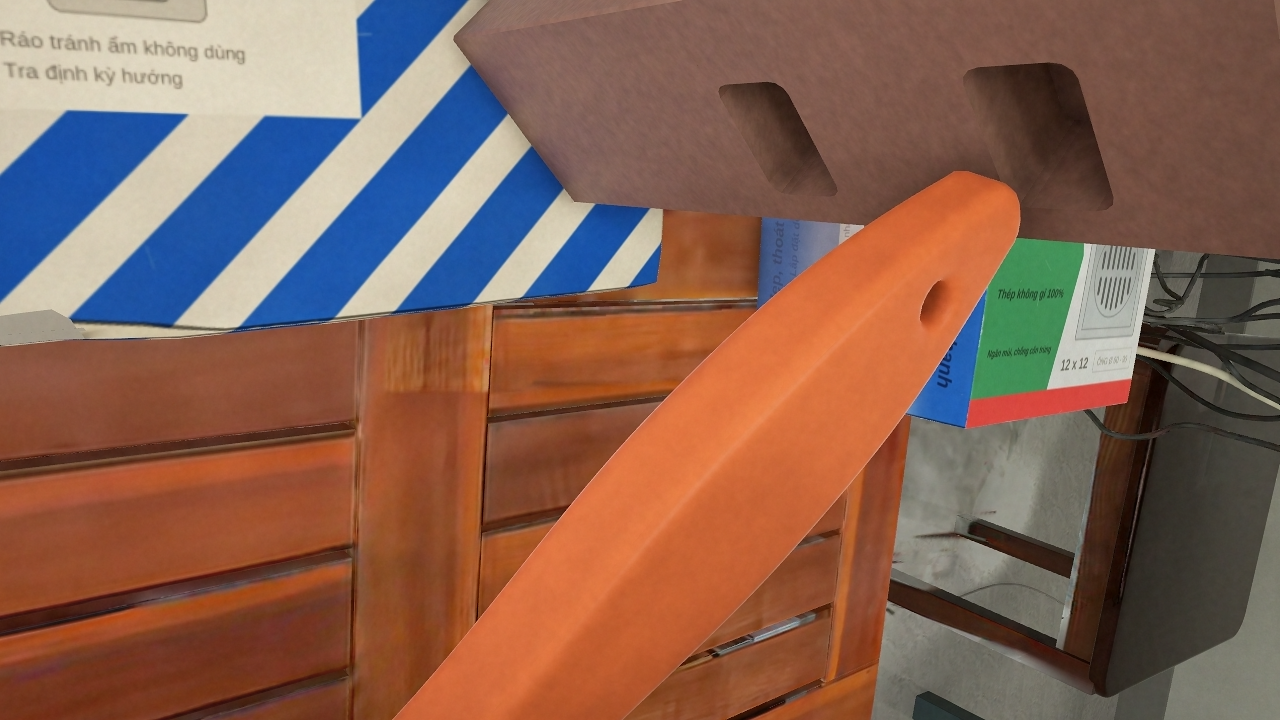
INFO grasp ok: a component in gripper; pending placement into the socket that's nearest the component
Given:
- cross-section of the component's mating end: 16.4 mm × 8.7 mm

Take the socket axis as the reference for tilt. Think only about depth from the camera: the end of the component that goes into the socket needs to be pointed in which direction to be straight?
Away from the camera
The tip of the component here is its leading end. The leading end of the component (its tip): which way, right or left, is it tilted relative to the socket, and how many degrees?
Right, 8°
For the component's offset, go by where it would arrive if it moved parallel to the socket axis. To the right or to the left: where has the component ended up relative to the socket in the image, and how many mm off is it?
To the left, 1 mm
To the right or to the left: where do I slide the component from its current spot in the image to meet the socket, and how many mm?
To the right, 1 mm
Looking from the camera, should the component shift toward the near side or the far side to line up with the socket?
Near side
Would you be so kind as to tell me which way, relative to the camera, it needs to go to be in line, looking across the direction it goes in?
Toward the camera
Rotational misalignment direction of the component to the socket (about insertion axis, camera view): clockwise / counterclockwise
clockwise
